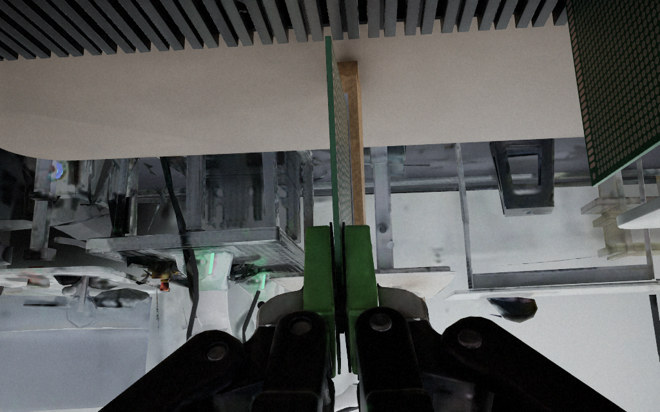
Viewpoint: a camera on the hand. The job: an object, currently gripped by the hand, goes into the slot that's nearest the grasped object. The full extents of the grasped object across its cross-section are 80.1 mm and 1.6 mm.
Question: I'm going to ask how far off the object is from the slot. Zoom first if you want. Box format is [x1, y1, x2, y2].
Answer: [200, 0, 550, 350]
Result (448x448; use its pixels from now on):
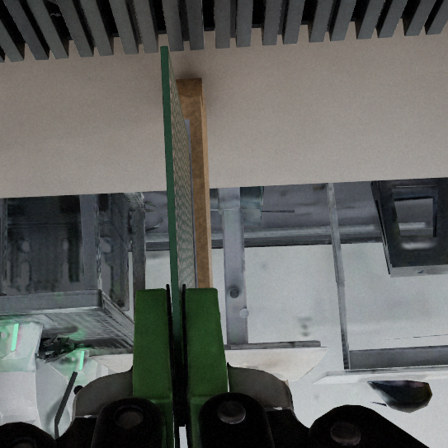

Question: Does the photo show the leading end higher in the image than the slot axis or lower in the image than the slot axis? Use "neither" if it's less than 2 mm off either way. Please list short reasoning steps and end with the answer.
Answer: Leading end at (191, 242), slot at (189, 252)
Gap along the axis ≈ 5.4 mm
Pushed straight in, it lands at (191, 242)
Its miss has a component of 9.7 px up in the image
Scale that way ≈ 2.55 px/mm
Offset = 9.7 / 2.55 = 3.8 mm
So: higher

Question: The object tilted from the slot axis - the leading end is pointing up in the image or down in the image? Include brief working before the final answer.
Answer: Leading end at (191, 242)
50 mm back along its center line: (185, 241)
If it were straight, that would be at (185, 250)
The difference has a component of 9.4 px up in the image
At about 3.21 px/mm, that's 9.4 / 3.21 = 2.9 mm
Its tail end leans asin(2.9 / 50) = 3° that way, so its leading end points down in the image
So: down

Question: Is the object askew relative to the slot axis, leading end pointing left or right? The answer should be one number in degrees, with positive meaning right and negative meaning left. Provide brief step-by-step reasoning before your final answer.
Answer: Leading end at (191, 242)
50 mm back along its center line: (185, 241)
If it were straight, that would be at (185, 250)
The difference has a component of 0.8 px right
At about 3.21 px/mm, that's 0.8 / 3.21 = 0.2 mm
Its tail end leans asin(0.2 / 50) = 0° that way
So: 0

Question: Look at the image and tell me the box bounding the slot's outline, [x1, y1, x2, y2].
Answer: [178, 145, 200, 356]

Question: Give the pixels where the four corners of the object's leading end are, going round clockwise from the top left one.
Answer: (184, 138), (188, 138), (197, 346), (193, 346)

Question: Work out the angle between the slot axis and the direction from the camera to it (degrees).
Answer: 4°

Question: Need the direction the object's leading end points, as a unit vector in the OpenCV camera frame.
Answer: [0.07, -0.02, 1.00]
